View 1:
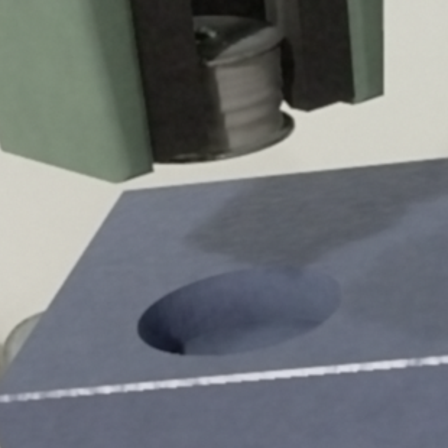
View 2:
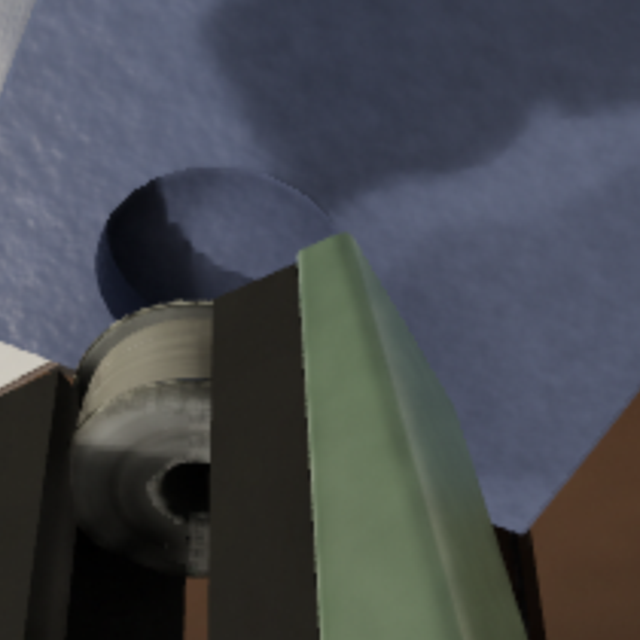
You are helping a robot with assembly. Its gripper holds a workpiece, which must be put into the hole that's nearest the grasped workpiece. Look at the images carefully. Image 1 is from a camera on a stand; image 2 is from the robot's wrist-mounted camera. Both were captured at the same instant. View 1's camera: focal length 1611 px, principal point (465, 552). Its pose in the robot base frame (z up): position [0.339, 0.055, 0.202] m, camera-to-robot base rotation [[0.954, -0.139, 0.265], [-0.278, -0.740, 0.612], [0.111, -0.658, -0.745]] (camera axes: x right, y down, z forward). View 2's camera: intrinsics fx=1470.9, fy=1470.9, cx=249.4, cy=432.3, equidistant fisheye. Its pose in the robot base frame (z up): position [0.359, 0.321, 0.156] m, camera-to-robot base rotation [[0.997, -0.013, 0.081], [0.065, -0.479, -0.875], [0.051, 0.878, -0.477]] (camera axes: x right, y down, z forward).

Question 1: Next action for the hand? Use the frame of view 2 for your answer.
Swing the workpiece's back end 4.3 degrees to the left, pivoting on its leading end. Move the workpiece 1.8 mm away from the viewer. Then guide it straight in.
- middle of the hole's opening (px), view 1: (240, 309)
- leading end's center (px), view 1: (200, 140)
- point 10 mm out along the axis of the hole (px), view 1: (223, 230)
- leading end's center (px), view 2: (199, 396)
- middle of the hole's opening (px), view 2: (221, 275)
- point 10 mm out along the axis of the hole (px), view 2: (212, 338)
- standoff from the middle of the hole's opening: 20.4 mm
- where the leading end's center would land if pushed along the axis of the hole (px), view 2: (220, 260)
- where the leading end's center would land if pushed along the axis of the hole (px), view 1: (236, 304)

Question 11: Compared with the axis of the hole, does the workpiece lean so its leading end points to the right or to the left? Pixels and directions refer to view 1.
left

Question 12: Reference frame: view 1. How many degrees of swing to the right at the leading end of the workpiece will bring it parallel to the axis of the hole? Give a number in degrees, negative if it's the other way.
+4.2
